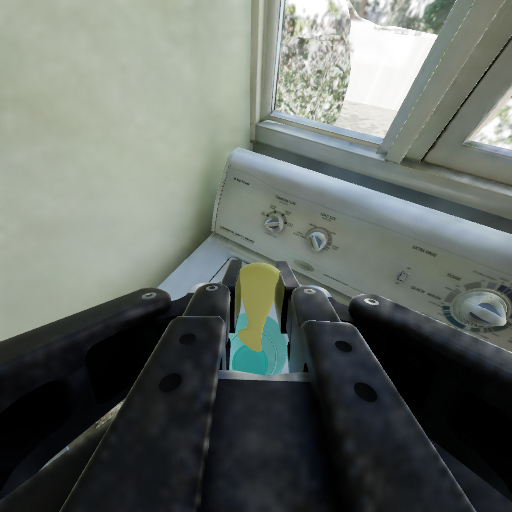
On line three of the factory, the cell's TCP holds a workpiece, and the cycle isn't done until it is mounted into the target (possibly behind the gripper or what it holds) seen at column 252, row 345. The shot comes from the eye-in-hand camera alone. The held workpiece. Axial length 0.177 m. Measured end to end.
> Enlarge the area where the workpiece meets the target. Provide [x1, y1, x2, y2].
[180, 290, 330, 440]
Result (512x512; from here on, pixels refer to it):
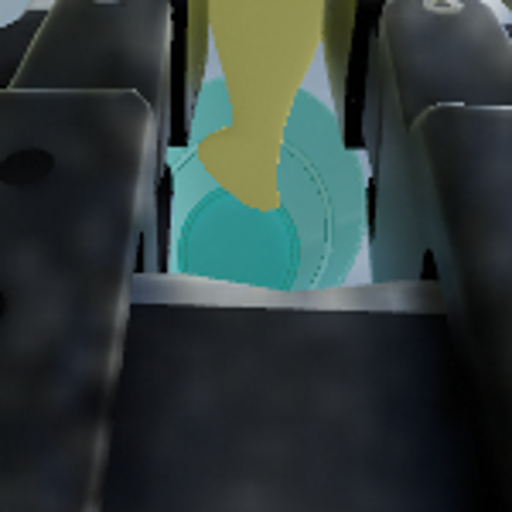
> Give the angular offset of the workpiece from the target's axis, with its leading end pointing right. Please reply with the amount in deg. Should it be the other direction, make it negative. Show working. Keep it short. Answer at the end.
Leading end at (262, 209)
50 mm back along its center line: (267, 170)
If it were straight, that would be at (270, 172)
The difference has a component of 3.2 px left
At about 3.51 px/mm, that's 3.2 / 3.51 = 0.9 mm
Its rear end leans asin(0.9 / 50) = 1° that way, so its leading end points right
=> 1
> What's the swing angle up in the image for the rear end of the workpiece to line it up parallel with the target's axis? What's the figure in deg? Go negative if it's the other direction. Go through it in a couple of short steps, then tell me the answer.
Leading end at (262, 209)
50 mm back along its center line: (267, 170)
If it were straight, that would be at (270, 172)
The difference has a component of 1.3 px up in the image
At about 3.73 px/mm, that's 1.3 / 3.73 = 0.3 mm
Its rear end leans asin(0.3 / 50) = 0° that way
=> 0
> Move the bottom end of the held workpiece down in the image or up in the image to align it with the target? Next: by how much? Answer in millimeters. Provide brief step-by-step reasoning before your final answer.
Leading end at (262, 209), target at (247, 189)
Gap along the axis ≈ 5.3 mm
Pushed straight in, it lands at (261, 212)
Its miss has a component of 23.1 px down in the image
Scale that way ≈ 3.07 px/mm
Offset = 23.1 / 3.07 = 7.5 mm
=> 7.5 mm up
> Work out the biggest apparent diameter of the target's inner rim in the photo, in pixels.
252
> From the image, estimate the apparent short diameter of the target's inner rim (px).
231
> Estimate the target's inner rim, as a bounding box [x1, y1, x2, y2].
[130, 76, 362, 329]
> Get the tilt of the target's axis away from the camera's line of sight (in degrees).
13
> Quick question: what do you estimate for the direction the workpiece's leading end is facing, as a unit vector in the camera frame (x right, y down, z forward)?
[-0.03, 0.61, 0.79]
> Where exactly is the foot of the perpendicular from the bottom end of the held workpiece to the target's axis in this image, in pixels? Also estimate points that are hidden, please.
(248, 185)
